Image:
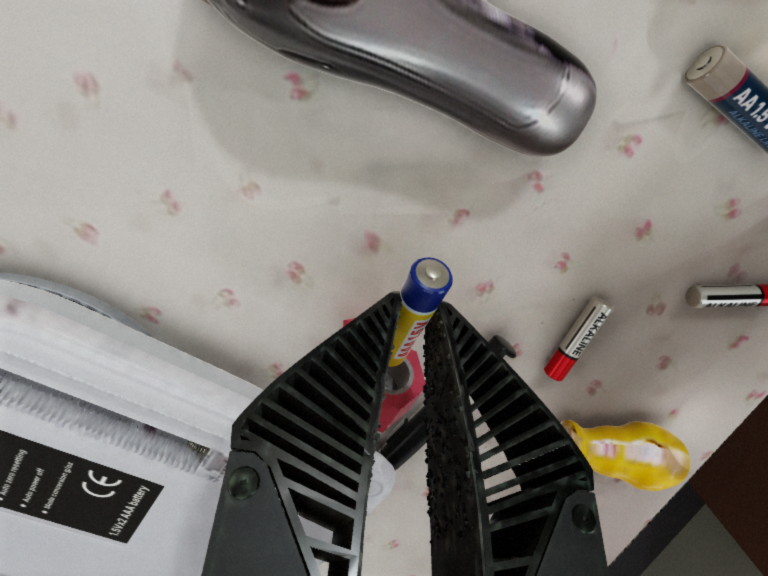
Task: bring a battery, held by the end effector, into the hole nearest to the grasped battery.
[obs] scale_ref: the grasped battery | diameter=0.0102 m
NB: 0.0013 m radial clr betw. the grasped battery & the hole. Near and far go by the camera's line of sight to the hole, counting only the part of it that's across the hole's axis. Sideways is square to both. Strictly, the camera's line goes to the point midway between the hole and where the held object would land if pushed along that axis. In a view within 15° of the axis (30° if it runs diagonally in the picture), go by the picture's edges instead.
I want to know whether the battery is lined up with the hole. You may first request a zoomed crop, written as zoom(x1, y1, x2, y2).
zoom(290, 250, 470, 430)
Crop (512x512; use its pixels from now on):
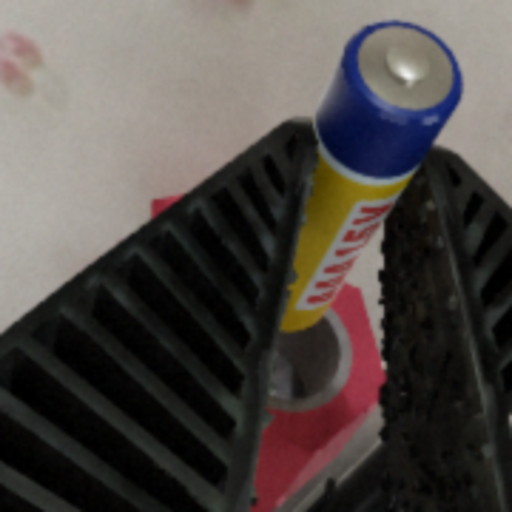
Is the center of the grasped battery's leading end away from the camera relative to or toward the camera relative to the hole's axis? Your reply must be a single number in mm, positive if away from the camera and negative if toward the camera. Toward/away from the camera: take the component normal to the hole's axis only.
1
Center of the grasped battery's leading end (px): (283, 290)
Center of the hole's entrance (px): (286, 346)
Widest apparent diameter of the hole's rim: 113 px
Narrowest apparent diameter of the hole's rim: 98 px
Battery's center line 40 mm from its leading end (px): (392, 91)
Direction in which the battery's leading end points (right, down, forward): [-0.22, 0.53, 0.82]
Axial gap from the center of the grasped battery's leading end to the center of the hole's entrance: 8 mm
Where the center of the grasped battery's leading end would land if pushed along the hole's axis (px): (264, 323)
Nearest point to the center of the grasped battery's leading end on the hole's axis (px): (306, 313)
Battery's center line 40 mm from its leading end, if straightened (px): (407, 68)
